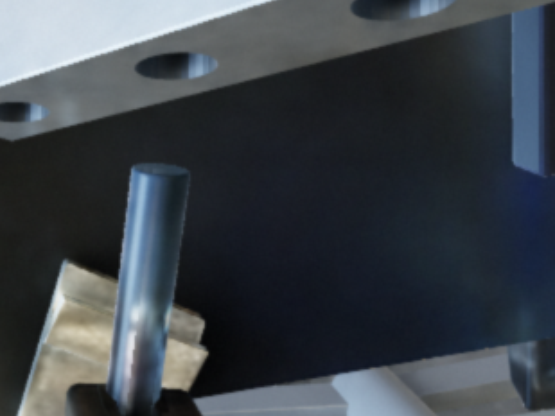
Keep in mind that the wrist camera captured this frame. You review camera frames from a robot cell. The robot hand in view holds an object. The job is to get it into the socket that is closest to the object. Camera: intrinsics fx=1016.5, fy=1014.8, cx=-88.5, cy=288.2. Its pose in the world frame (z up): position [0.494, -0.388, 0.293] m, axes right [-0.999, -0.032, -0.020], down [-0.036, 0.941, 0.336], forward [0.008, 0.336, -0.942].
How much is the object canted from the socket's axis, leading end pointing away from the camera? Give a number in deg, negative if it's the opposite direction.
-26
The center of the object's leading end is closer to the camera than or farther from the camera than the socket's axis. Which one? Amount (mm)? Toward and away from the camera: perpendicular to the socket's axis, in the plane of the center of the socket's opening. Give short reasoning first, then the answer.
Leading end at (161, 168), socket at (175, 66)
Gap along the axis ≈ 16.0 mm
Pushed straight in, it lands at (162, 63)
Its miss has a component of 4.0 px closer to the camera
Scale that way ≈ 2.27 px/mm
Offset = 4.0 / 2.27 = 1.8 mm
=> Closer, 1.8 mm
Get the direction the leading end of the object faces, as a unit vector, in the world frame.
[-0.01, -1.00, 0.00]
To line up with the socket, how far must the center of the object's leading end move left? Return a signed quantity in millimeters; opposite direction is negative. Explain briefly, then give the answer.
Leading end at (161, 168), socket at (175, 66)
Gap along the axis ≈ 16.0 mm
Pushed straight in, it lands at (162, 63)
Its miss has a component of 13.8 px left
Scale that way ≈ 6.94 px/mm
Offset = 13.8 / 6.94 = 2.0 mm
=> -2.0
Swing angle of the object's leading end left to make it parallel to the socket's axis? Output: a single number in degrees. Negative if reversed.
+7
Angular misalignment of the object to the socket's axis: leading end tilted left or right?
Right
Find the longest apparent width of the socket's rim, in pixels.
83 px
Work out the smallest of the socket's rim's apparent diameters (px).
27 px
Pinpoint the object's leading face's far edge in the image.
(163, 163)
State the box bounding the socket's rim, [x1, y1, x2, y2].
[134, 52, 217, 79]
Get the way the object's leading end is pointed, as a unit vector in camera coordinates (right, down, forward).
[0.04, -0.94, -0.34]
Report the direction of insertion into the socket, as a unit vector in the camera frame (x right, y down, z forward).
[0.04, -0.99, 0.12]
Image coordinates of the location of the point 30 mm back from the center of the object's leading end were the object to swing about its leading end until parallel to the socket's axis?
(159, 374)
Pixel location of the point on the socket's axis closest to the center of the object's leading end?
(175, 171)
